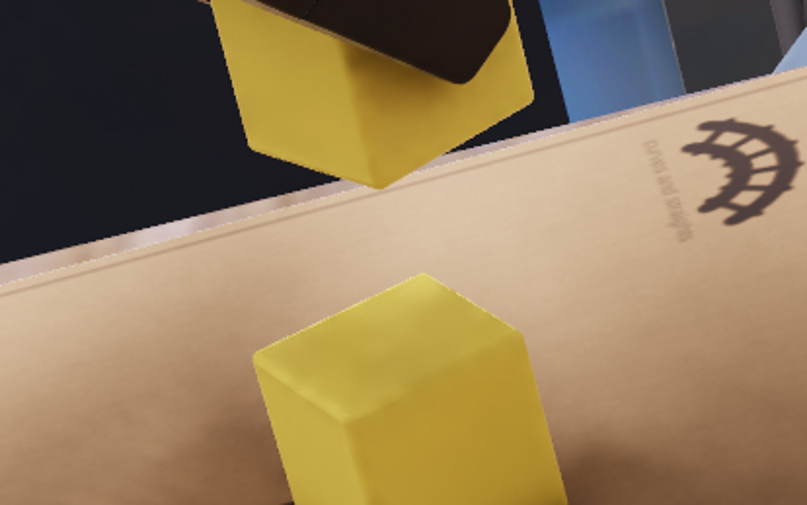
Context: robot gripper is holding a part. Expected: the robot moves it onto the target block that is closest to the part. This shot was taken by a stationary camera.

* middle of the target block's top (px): (384, 341)
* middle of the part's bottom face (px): (392, 127)
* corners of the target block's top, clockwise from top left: (246, 352), (425, 267), (526, 330), (342, 418)
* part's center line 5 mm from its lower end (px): (383, 90)
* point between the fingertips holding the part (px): (389, 31)
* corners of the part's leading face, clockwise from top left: (247, 152), (404, 63), (539, 101), (380, 194)
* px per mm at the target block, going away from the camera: 3.7
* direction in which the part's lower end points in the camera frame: [0.23, 0.87, 0.44]
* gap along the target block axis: 24 mm
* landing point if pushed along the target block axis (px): (440, 304)

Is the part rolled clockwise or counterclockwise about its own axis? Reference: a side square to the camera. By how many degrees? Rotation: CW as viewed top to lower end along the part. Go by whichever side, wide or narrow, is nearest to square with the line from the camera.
counterclockwise, 34 degrees

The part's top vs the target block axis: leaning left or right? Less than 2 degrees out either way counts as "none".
none

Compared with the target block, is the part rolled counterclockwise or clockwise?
counterclockwise

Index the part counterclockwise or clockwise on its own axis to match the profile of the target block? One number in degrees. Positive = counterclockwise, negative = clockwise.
-12

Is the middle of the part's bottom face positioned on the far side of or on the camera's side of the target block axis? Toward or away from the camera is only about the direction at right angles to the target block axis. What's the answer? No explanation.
far side

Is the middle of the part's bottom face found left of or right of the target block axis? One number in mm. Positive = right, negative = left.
8

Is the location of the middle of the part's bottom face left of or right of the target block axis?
right
